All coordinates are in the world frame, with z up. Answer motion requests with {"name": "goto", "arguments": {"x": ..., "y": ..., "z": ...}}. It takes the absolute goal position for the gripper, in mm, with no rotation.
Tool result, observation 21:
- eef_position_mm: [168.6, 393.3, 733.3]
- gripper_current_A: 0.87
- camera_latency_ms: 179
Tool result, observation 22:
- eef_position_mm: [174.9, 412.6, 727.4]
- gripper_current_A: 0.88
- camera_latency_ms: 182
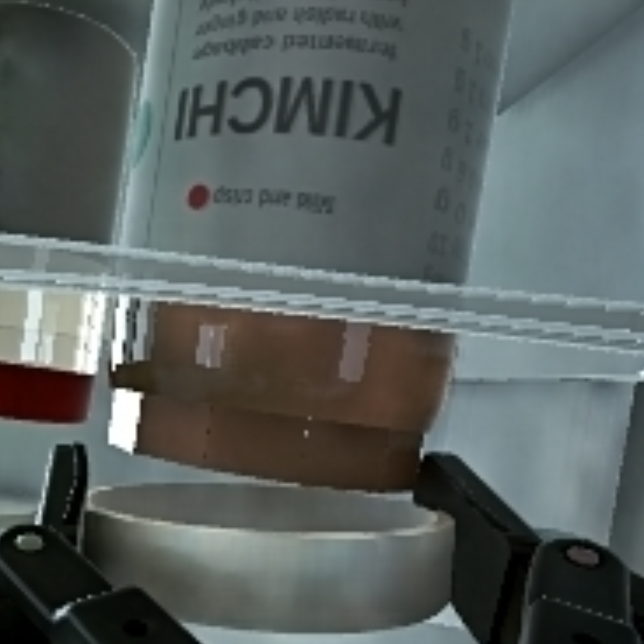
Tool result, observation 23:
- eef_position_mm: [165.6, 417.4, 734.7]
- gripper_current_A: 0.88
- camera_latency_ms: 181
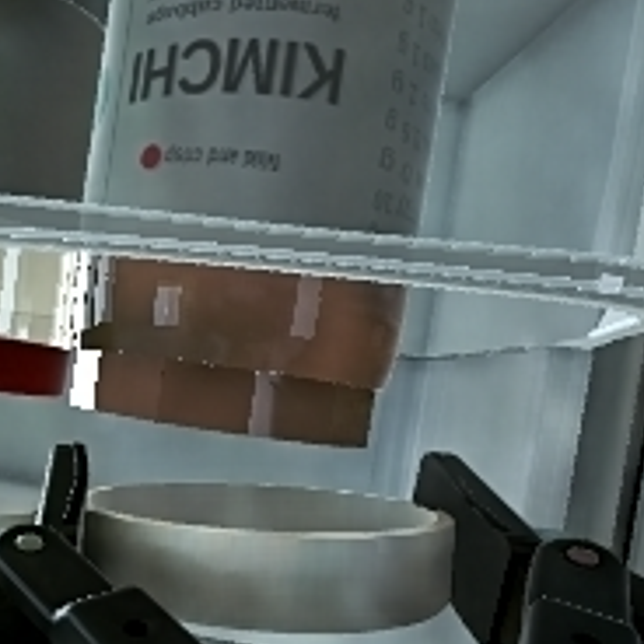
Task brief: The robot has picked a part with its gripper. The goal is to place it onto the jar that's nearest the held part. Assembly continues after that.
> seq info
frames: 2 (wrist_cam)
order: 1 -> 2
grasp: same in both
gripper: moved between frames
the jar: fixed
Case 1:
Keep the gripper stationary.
{"name": "goto", "arguments": {"x": 165.6, "y": 417.4, "z": 734.7}}
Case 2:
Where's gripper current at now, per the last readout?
0.88 A
